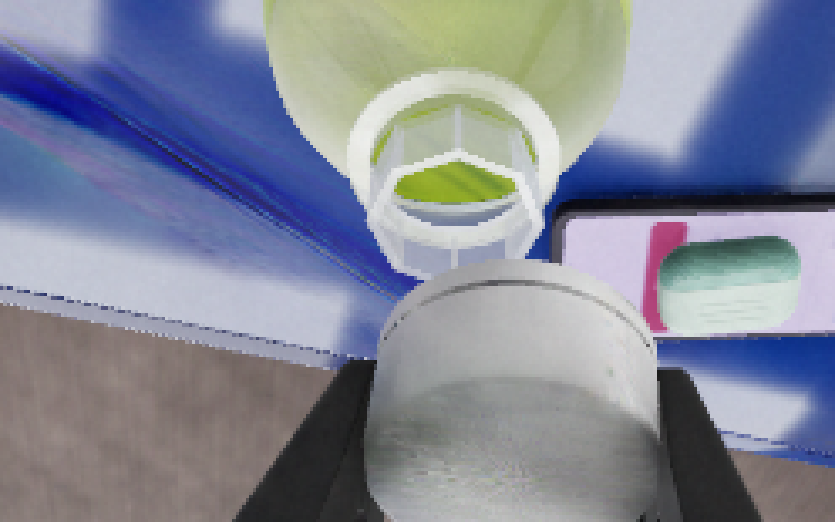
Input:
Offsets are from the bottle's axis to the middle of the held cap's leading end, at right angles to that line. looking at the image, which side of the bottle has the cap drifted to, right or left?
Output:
right
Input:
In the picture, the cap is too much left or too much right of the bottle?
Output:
Too much right
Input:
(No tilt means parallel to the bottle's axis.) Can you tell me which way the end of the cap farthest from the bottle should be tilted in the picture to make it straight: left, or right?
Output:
Right
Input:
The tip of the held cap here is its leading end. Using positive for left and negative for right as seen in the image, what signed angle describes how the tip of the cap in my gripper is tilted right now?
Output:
-5°
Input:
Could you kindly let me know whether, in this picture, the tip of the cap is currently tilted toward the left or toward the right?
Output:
The tip is tilted toward the right.
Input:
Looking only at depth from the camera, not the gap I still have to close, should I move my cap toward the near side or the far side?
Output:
Toward the far side.
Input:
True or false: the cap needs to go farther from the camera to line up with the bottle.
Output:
True
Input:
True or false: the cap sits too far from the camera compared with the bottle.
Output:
False
